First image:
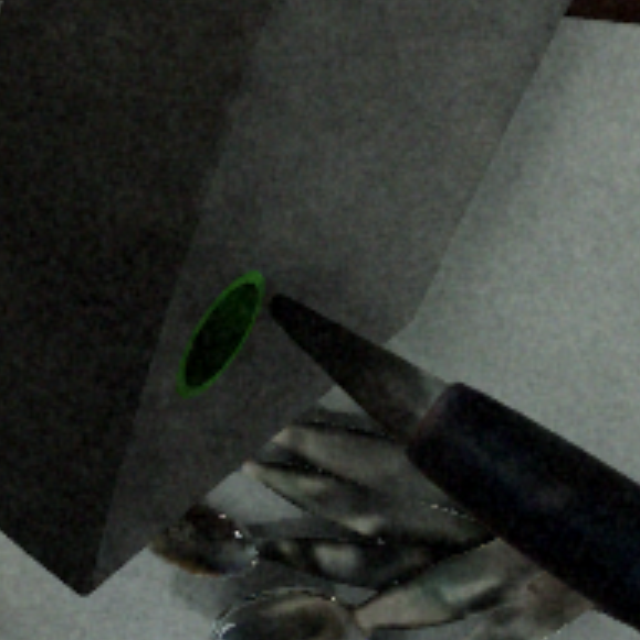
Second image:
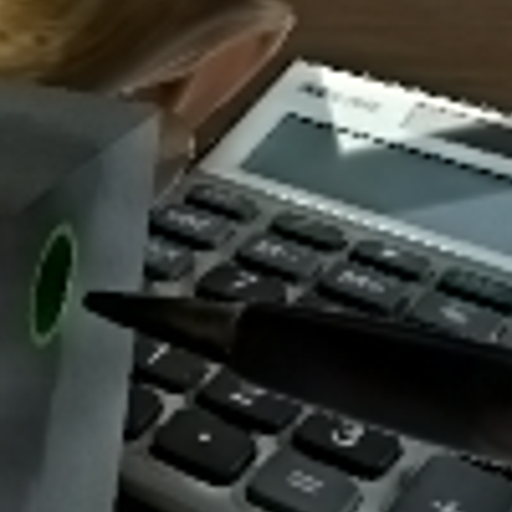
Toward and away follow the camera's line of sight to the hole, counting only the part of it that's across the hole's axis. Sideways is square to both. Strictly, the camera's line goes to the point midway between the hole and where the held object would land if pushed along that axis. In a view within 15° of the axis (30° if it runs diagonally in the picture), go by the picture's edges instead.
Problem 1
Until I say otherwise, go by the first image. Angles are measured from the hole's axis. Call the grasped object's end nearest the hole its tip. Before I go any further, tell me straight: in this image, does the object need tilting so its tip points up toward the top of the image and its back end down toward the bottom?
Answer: No

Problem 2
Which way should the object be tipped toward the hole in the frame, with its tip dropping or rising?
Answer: dropping

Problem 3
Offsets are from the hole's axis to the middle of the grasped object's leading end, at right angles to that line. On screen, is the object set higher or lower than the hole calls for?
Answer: higher

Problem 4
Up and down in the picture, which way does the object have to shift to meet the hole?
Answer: Down

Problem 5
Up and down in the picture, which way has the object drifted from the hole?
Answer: Up

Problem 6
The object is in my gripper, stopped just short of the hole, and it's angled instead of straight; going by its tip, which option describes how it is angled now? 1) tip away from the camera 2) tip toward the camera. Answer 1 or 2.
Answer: 2
